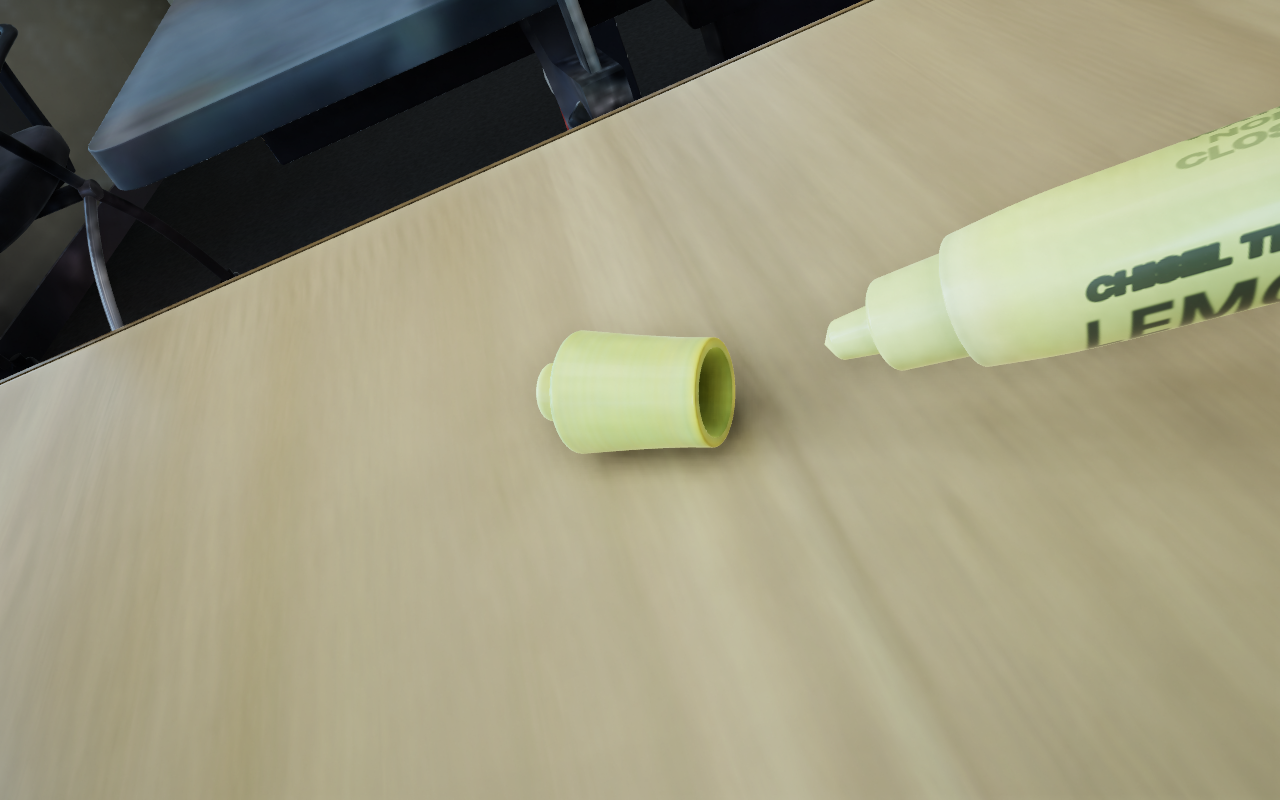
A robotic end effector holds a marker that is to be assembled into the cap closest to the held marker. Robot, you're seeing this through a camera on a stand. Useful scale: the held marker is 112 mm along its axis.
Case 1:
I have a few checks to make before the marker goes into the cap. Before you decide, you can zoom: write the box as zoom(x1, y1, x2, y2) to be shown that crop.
zoom(570, 40, 1140, 610)
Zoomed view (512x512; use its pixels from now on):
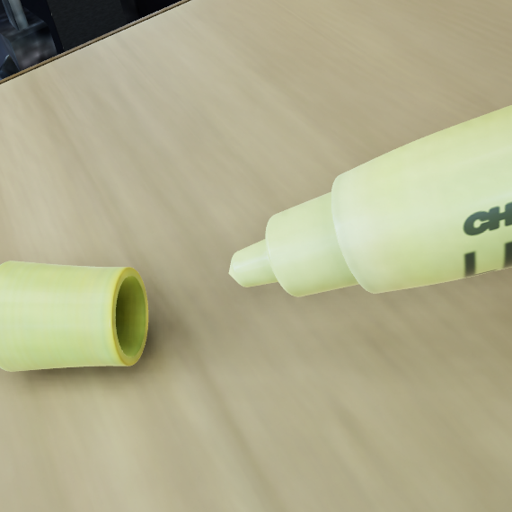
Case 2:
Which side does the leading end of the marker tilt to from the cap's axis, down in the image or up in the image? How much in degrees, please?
14 degrees down
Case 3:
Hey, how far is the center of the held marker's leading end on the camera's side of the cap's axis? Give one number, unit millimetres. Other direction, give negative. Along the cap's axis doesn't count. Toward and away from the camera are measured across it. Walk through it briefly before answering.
Leading end at (228, 273), cap at (131, 316)
Gap along the axis ≈ 17.4 mm
Pushed straight in, it lands at (116, 276)
Its miss has a component of 14.7 px towards the camera
Scale that way ≈ 2.46 px/mm
Offset = 14.7 / 2.46 = 6.0 mm
So: 6.0
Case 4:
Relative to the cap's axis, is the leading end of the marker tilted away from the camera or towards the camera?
away
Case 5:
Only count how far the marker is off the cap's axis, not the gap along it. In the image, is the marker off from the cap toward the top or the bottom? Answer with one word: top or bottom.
top
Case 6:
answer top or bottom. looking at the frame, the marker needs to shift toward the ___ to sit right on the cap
bottom
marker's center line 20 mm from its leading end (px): (365, 231)
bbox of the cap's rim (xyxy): [115, 276, 145, 357]
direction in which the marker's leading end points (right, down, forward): [-0.75, 0.23, 0.62]
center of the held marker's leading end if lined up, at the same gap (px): (239, 316)
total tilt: 19 degrees
